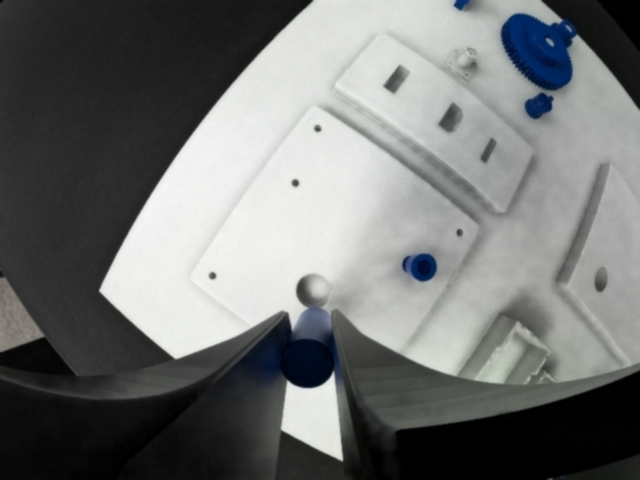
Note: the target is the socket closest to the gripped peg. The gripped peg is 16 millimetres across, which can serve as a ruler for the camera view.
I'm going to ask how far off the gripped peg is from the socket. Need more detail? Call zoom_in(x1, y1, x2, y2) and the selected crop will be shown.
zoom_in(220, 250, 380, 410)
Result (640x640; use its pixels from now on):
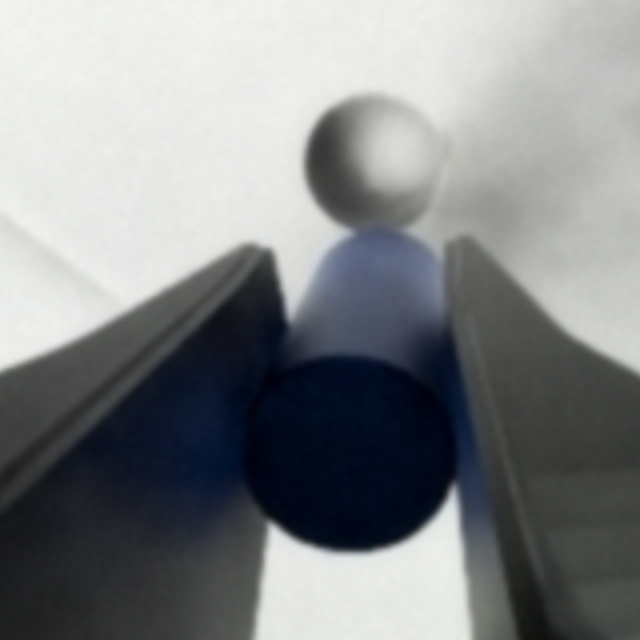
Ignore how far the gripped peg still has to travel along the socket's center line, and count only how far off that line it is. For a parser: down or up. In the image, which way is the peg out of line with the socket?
down
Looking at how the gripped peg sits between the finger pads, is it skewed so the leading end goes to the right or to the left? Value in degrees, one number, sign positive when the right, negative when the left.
0
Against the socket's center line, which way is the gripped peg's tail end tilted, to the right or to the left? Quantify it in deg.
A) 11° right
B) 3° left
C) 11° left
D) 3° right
B
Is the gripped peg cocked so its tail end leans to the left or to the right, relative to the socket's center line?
Left
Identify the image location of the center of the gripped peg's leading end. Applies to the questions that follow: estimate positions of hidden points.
(380, 298)
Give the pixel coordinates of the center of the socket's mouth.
(376, 163)
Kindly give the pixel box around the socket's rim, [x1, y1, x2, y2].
[305, 93, 447, 233]
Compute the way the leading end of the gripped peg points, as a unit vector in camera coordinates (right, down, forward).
[0.03, 0.03, 1.00]
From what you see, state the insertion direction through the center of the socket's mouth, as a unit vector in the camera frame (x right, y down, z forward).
[-0.02, 0.01, 1.00]
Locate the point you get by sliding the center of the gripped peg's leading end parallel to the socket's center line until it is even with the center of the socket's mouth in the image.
(380, 268)
